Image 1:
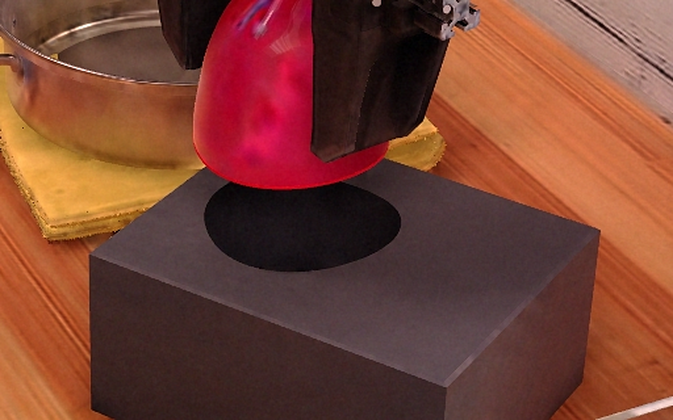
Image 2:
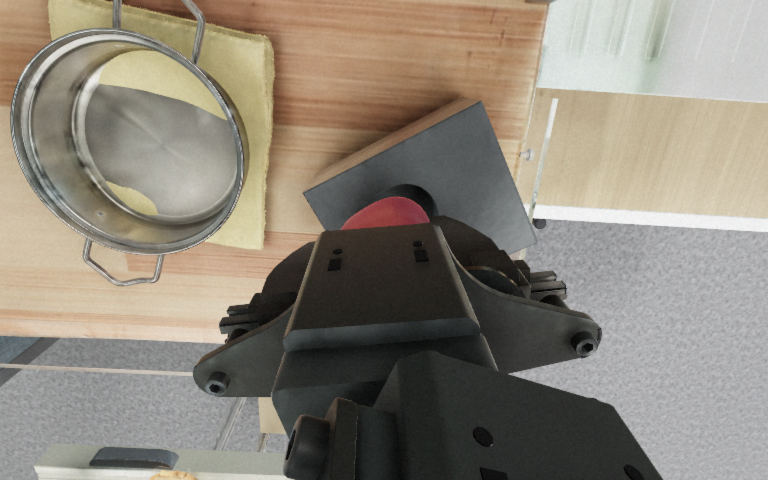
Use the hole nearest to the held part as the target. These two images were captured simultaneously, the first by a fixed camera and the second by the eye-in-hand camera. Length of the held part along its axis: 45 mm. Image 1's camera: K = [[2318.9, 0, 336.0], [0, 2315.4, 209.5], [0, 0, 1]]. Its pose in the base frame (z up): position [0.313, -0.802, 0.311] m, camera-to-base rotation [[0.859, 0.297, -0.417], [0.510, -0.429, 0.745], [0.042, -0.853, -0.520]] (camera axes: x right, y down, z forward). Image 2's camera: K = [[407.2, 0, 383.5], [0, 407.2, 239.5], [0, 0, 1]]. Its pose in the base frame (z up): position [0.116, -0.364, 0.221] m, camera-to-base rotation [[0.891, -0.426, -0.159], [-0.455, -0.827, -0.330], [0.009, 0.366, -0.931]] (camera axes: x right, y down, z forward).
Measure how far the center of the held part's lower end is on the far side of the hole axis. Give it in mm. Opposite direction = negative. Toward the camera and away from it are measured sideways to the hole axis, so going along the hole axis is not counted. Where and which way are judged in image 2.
0.1
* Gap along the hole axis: 17.6 mm
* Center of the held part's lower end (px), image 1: [289, 141]
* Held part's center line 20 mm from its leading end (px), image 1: [293, 60]
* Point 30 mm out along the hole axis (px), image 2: [400, 254]
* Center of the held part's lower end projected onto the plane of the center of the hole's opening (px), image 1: [287, 210]
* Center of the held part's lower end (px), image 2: [387, 243]
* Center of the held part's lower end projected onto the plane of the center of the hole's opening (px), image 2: [387, 229]
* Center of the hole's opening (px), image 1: [300, 220]
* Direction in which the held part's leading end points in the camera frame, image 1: [-0.04, 0.85, 0.52]
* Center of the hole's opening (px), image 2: [397, 228]
